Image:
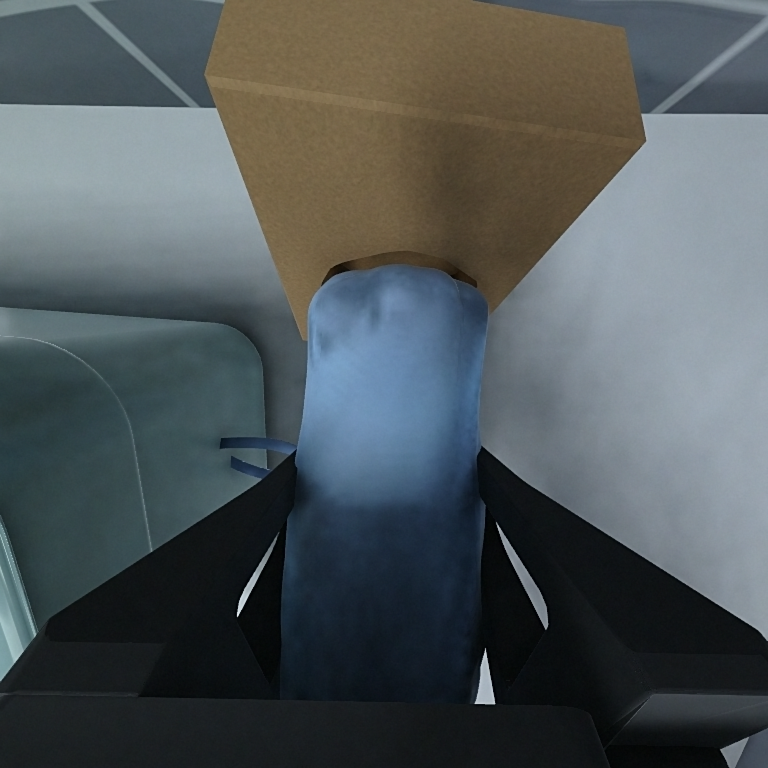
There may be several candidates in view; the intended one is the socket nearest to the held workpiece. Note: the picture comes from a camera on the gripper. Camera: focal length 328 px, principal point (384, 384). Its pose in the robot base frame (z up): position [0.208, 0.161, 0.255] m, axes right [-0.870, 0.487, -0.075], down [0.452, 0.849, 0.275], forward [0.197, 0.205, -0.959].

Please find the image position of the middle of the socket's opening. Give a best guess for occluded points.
(398, 296)

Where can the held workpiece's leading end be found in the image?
(397, 286)

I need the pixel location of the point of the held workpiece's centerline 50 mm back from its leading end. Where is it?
(391, 442)

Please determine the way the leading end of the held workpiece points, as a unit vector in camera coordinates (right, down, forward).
[0.04, -1.00, 0.08]

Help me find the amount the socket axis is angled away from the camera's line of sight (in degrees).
60.0°

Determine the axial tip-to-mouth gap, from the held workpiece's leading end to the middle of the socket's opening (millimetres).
6.1 mm

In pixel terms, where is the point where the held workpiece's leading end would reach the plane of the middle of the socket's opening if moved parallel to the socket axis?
(398, 269)

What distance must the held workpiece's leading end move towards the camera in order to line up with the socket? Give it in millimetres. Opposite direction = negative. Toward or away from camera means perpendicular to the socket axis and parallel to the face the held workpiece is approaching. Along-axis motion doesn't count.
-17.2

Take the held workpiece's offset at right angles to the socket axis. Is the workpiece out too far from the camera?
No

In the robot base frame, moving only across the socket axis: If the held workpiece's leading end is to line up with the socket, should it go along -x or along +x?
+x

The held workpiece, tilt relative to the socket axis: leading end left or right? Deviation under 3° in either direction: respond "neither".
neither

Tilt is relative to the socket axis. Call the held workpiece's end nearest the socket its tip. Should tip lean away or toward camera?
away

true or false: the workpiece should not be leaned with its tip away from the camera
false

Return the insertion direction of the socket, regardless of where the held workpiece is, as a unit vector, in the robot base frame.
[-0.44, -0.74, -0.52]

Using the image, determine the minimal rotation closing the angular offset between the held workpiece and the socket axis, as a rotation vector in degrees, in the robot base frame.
[9, -5, 0]
